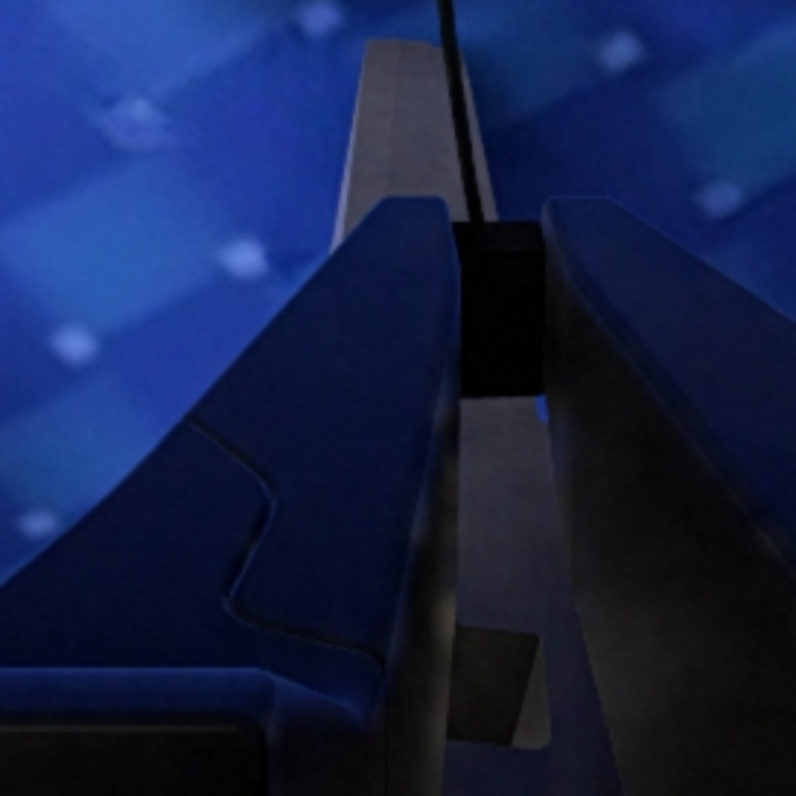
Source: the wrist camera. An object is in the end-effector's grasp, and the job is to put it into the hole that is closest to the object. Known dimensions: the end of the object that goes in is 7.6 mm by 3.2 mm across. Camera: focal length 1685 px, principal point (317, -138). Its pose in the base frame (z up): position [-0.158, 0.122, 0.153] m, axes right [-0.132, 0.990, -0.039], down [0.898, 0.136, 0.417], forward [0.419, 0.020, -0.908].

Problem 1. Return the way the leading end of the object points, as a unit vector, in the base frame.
[0.98, 0.15, 0.09]
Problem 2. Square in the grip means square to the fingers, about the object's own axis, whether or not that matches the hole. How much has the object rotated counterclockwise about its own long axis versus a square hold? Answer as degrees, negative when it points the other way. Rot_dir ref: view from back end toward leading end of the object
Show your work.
Across its leading end, its midline runs from (437, 387) to (548, 384)
Square in the fingers, that would run from (437, 386) to (548, 385)
So it's rolled about 2° counterclockwise
Answer: 2
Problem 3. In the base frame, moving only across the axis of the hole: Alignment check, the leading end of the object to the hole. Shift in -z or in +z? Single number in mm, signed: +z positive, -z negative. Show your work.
Move right ≈ 1.2 mm, along [0.00, 0.98, 0.21]
Move away from the camera ≈ -8.6 mm, along [0.00, 0.21, -0.98]
z: 1.2 × 0.21 + -8.6 × -0.98 = 8.7 mm
Answer: 8.7
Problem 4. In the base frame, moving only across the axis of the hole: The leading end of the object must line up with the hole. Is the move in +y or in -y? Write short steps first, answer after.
Move right ≈ 1.2 mm, along [0.00, 0.98, 0.21]
Move away from the camera ≈ -8.6 mm, along [0.00, 0.21, -0.98]
y: 1.2 × 0.98 + -8.6 × 0.21 = -0.6 mm
Answer: -y
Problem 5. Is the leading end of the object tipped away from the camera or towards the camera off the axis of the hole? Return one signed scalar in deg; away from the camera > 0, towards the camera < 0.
-3
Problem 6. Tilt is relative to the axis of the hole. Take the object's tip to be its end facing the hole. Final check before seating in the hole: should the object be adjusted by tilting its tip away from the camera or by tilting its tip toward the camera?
It should be adjusted by tilting its tip 3° away from the camera.
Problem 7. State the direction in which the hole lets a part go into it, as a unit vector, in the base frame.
[1.00, 0.00, 0.00]
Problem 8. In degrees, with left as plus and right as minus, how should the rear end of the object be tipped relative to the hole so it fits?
-10°
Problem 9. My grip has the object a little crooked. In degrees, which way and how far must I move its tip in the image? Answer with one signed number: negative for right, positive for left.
10°
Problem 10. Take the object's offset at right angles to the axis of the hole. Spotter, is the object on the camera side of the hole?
No
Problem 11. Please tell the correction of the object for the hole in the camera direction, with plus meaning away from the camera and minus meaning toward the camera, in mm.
-8.6 mm
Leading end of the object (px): (492, 386)
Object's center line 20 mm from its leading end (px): (498, 102)
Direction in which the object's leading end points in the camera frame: [0.02, 0.94, 0.33]
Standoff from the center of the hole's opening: 16.0 mm
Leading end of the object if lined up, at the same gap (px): (490, 488)
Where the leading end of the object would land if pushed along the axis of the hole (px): (450, 569)
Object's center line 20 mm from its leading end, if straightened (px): (553, 122)
